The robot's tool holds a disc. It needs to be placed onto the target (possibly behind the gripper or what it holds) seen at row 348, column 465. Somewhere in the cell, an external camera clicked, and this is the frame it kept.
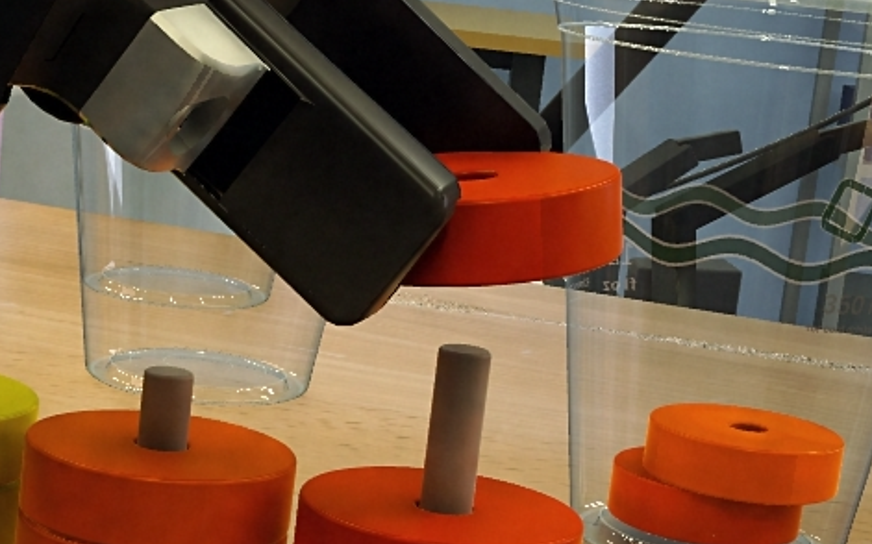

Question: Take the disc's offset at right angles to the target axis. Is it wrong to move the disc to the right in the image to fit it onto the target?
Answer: No
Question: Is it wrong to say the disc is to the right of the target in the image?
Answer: Yes
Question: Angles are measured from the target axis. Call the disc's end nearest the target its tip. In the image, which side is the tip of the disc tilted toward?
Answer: Right
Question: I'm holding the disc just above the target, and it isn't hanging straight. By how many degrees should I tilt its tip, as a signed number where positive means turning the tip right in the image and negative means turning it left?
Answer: -9°
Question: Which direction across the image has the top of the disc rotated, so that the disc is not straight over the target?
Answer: Left
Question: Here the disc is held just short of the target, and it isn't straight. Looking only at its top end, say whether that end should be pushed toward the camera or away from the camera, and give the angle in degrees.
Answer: Away from the camera, 2°
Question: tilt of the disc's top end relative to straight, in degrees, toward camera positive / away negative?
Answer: +2°
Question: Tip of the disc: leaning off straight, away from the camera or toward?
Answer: Away
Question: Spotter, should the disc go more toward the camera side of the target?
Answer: No
